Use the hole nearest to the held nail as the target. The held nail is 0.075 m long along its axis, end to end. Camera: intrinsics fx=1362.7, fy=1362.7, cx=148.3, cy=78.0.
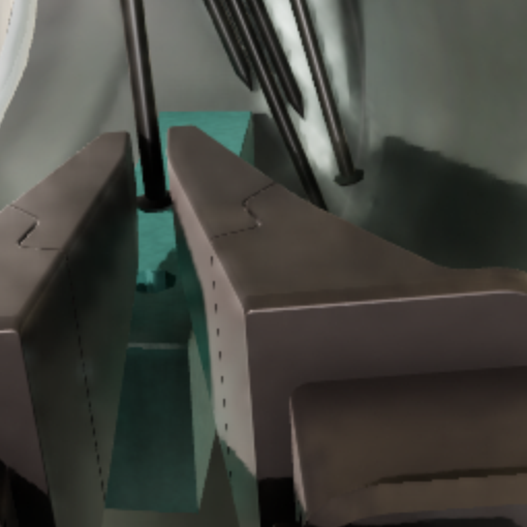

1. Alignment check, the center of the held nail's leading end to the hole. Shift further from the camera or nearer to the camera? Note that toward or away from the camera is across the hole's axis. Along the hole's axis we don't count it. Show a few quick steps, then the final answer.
Leading end at [157, 205], hole at [151, 281]
Gap along the axis ≈ 12.9 mm
Pushed straight in, it lands at [162, 284]
Its miss has a component of 4.6 px nearer to the camera
Scale that way ≈ 3.11 px/mm
Offset = 4.6 / 3.11 = 1.5 mm
Final answer: further
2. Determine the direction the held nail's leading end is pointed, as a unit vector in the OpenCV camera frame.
[0.12, 0.94, 0.33]
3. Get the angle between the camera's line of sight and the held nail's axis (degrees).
66 degrees
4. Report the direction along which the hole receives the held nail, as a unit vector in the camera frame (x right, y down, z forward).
[0.06, 0.95, 0.32]
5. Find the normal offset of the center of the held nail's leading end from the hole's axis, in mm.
2.2 mm
